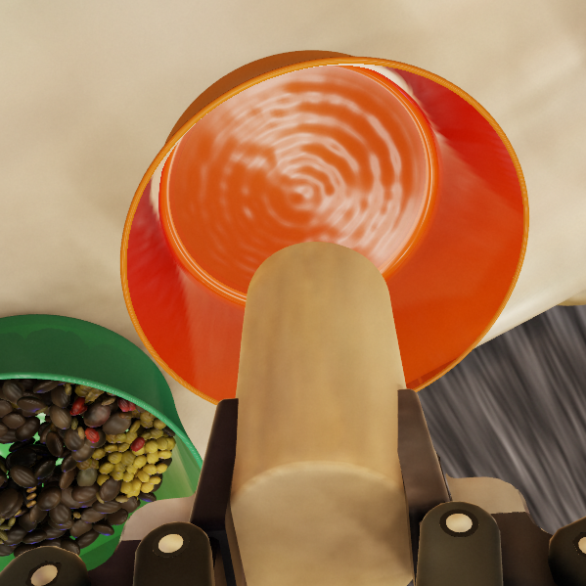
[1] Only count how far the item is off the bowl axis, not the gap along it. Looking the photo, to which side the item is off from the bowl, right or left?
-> Left

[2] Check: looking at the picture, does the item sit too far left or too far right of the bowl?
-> Too far left

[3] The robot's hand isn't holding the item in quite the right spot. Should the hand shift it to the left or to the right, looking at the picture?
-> It should shift it to the right.

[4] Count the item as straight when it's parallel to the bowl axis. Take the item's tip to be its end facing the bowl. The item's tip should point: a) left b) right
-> a

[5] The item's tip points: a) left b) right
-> b

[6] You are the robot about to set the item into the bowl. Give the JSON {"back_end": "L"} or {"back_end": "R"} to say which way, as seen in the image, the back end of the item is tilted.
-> {"back_end": "L"}
